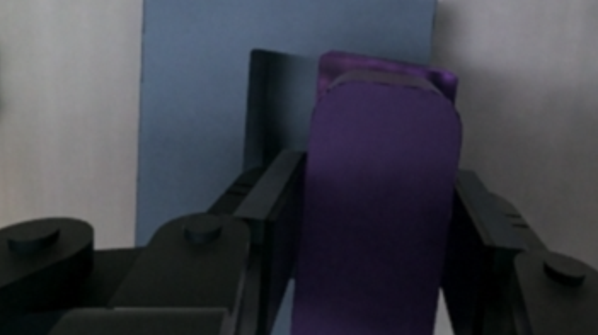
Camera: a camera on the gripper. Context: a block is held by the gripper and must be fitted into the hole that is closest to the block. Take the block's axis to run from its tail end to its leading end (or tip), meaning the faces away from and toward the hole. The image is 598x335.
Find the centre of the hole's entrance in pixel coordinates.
(299, 172)

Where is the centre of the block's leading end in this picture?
(373, 174)

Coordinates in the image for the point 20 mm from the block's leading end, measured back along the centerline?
(372, 206)

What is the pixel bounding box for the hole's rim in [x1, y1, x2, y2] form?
[234, 48, 370, 287]

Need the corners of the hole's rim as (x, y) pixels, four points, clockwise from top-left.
(250, 48), (370, 61), (345, 287), (234, 273)

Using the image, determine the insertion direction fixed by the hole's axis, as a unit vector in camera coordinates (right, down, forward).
[0.05, -0.13, 0.99]

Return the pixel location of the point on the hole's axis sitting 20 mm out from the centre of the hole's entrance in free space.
(282, 202)

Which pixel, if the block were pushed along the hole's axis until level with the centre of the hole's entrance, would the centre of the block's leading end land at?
(373, 173)

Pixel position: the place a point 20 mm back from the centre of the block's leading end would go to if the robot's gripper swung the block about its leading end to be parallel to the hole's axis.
(371, 207)

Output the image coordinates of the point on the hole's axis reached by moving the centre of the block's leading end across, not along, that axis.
(298, 173)

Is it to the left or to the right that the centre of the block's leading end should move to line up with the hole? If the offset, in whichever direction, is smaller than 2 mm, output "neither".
left

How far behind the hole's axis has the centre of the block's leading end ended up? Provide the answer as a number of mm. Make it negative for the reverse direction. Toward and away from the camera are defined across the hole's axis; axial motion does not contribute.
-6

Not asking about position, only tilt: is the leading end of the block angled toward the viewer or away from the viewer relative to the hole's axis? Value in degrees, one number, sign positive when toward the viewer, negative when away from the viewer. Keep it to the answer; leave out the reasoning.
-1
